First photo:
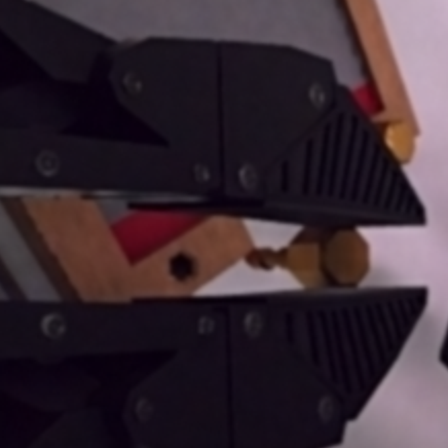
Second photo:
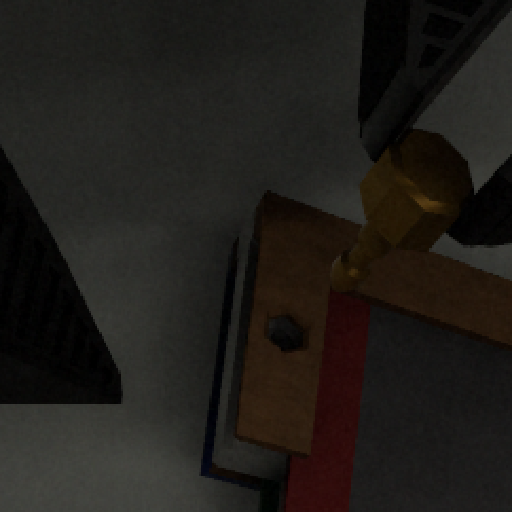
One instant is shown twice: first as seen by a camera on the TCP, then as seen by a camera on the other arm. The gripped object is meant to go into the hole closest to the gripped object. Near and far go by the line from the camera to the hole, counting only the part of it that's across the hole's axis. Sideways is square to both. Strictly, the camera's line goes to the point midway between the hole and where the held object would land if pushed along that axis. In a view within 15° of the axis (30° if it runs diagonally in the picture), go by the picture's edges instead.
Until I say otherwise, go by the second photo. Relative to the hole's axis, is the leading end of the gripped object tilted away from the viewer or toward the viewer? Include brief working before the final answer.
If it were straight, the gripped object would be seen about 34° from end-on
It's seen about 42° from end-on
Its rear end leans 42 - 34 = 8° away from the viewer, so its leading end points toward the viewer
Answer: Toward
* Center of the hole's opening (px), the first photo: [184, 267]
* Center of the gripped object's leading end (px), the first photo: [248, 259]
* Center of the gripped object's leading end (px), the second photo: [336, 286]
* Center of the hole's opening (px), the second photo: [287, 330]
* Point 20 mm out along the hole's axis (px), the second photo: [323, 285]
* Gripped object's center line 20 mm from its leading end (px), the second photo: [388, 225]
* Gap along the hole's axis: 22.3 mm
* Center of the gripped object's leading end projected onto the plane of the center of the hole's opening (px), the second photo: [296, 336]
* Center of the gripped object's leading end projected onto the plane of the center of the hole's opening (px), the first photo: [182, 260]
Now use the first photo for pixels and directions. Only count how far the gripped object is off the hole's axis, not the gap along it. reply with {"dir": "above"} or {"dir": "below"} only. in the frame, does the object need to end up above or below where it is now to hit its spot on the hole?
{"dir": "below"}
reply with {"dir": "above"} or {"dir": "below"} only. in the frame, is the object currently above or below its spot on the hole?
{"dir": "above"}
